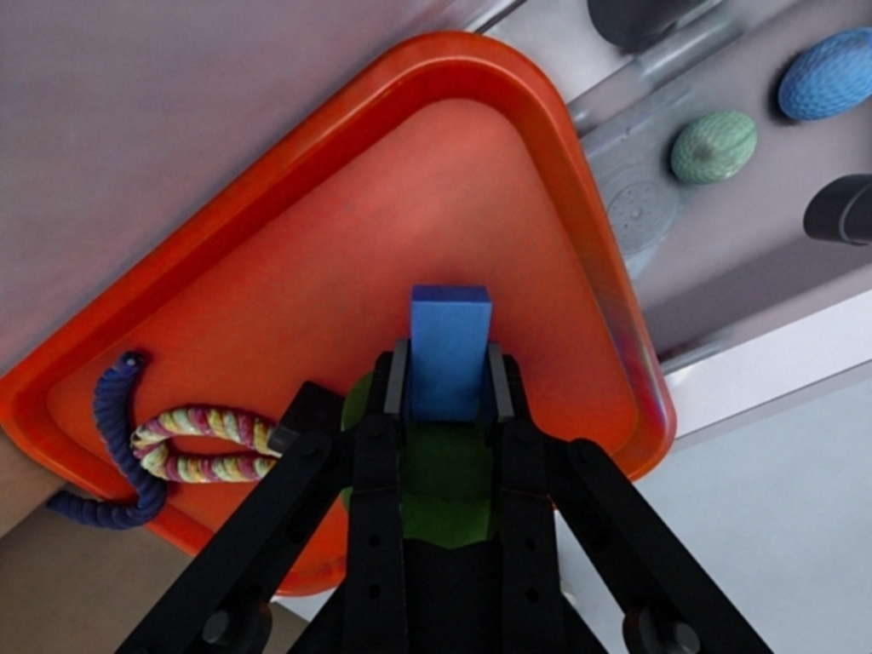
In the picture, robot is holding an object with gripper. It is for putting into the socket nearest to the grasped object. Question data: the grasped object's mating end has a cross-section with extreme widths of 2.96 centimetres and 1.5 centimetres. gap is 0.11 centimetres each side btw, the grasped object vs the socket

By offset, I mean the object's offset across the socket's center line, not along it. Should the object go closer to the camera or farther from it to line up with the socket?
Farther

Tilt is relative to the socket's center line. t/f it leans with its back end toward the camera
true

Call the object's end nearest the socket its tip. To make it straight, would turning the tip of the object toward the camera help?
Yes

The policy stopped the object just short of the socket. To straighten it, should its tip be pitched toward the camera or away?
Its tip should be pitched toward the camera.

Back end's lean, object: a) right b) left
b
